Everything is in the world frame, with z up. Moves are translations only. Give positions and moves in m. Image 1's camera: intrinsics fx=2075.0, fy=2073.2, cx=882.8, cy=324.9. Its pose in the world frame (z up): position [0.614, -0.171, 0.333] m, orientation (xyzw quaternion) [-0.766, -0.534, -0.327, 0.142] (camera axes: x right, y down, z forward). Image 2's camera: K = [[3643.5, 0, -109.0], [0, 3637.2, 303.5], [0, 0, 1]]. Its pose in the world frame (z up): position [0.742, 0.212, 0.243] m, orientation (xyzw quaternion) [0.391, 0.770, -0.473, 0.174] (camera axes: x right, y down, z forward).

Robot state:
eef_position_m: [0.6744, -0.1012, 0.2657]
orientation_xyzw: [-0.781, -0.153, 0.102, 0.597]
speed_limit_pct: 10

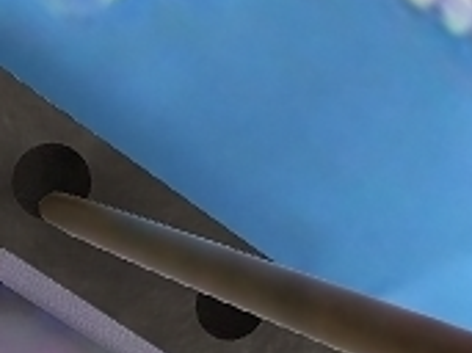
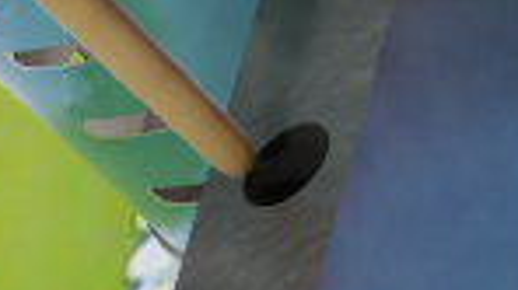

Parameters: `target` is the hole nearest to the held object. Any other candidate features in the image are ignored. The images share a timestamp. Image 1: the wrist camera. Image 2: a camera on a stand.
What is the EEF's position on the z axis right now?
0.2657 m
